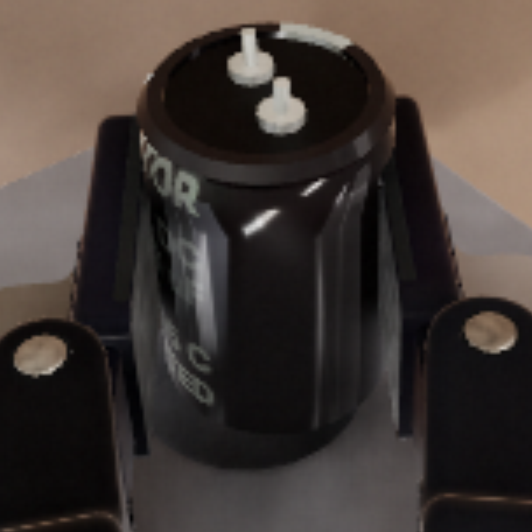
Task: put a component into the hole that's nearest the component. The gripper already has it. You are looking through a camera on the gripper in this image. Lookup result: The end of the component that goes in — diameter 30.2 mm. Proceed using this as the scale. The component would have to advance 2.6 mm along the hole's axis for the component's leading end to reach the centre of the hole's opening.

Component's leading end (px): [277, 348]
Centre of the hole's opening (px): [249, 375]
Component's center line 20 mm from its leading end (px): [273, 240]
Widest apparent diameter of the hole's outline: 229 px
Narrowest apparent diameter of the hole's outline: 176 px
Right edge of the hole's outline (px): [364, 370]
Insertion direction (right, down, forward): [0.02, 0.83, 0.56]
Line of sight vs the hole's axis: 42 degrees
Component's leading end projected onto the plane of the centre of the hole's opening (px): [278, 361]
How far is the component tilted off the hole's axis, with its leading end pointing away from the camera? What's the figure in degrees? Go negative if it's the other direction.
1
